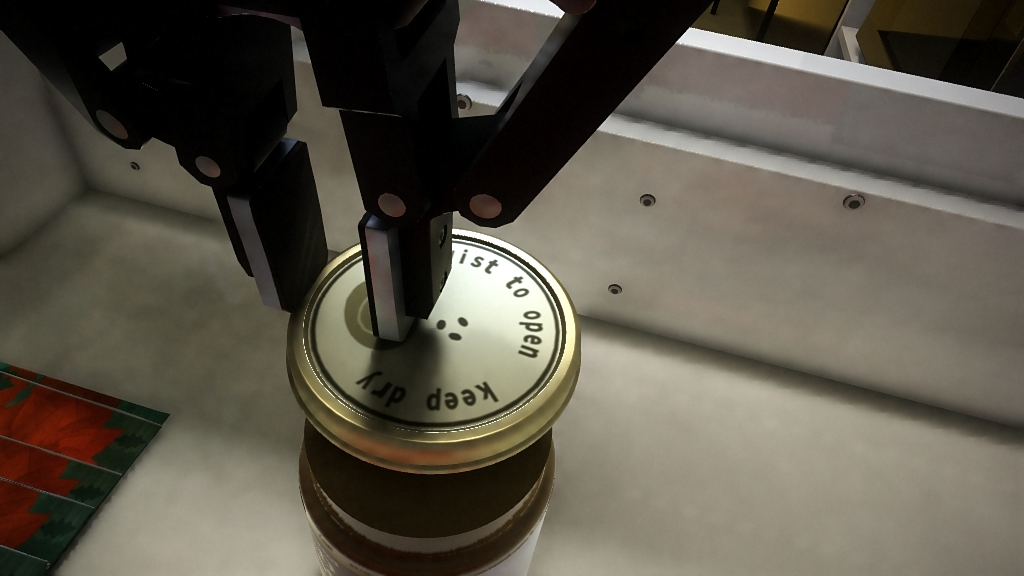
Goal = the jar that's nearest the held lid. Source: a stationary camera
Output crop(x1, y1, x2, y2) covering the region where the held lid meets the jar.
crop(110, 26, 660, 576)
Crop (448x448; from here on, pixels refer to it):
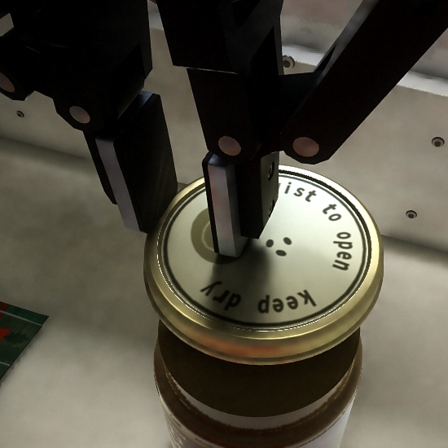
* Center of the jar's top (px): [261, 319]
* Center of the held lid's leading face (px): [266, 258]
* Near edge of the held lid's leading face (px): [263, 365]
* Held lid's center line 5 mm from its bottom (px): [267, 247]
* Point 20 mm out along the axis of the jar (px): [262, 282]
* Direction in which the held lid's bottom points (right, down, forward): [-0.10, 0.69, 0.71]
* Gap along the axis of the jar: 23 mm
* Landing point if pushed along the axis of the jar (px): [265, 300]
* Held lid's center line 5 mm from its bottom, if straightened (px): [267, 247]
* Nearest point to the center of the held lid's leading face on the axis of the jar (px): [262, 277]
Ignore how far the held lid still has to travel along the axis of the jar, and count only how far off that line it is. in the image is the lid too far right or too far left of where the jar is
too far right
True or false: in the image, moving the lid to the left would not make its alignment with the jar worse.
True
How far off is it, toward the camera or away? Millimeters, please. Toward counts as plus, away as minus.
-8 mm
